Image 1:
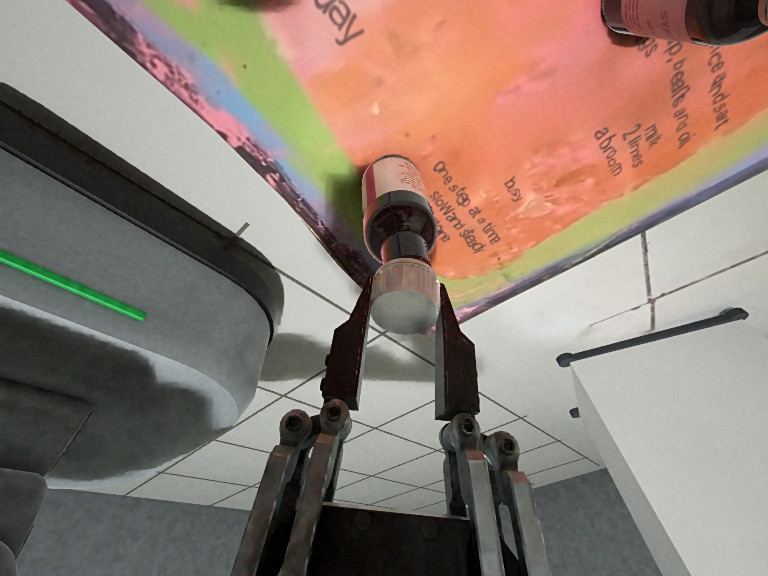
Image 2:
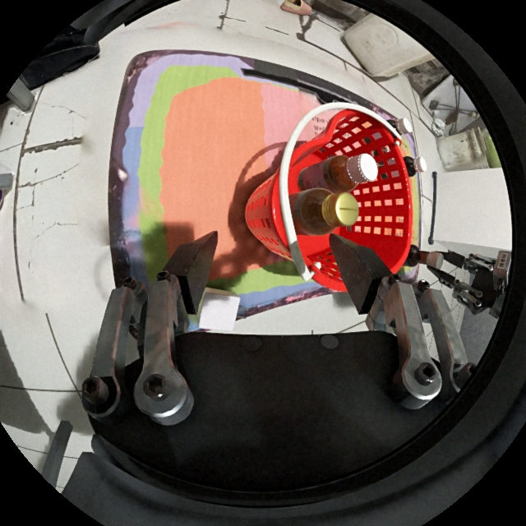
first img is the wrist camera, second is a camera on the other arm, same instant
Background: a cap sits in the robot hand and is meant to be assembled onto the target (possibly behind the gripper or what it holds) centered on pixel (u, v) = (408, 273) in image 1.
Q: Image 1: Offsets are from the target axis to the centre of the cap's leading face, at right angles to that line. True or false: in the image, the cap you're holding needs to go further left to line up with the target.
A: False
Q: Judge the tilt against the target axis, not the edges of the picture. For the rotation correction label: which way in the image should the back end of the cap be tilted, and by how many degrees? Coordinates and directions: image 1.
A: Right, 9.2°
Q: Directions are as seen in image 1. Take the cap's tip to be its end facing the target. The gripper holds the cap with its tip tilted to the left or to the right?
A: The tip is tilted to the right.
